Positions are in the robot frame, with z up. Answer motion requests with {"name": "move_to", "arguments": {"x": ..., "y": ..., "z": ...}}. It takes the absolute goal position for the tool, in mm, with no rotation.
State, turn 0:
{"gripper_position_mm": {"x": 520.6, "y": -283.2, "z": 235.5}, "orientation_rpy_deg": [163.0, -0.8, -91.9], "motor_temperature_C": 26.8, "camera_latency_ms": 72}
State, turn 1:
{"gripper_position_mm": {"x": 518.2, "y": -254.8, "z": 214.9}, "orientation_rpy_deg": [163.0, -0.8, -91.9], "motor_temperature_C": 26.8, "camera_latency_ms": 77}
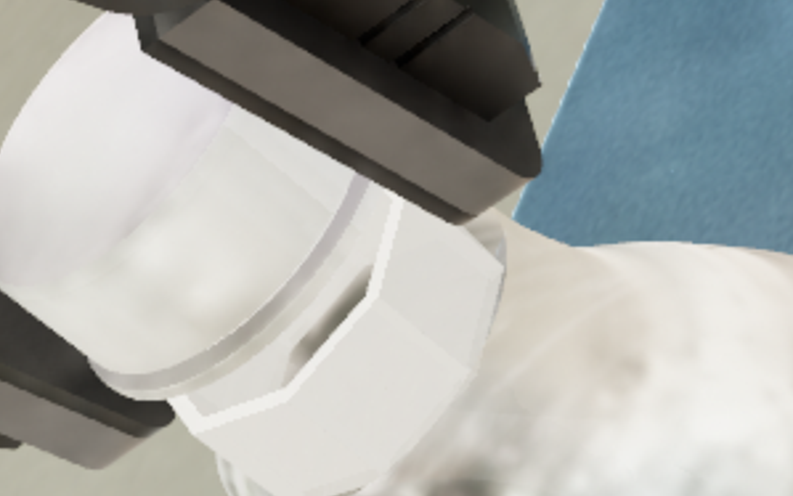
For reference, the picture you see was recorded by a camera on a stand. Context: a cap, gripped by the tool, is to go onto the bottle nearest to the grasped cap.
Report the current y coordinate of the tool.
-254.8 mm
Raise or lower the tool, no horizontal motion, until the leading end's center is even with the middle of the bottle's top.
{"name": "move_to", "arguments": {"x": 518.2, "y": -254.8, "z": 211.2}}
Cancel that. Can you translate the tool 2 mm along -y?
{"name": "move_to", "arguments": {"x": 518.2, "y": -256.8, "z": 214.9}}
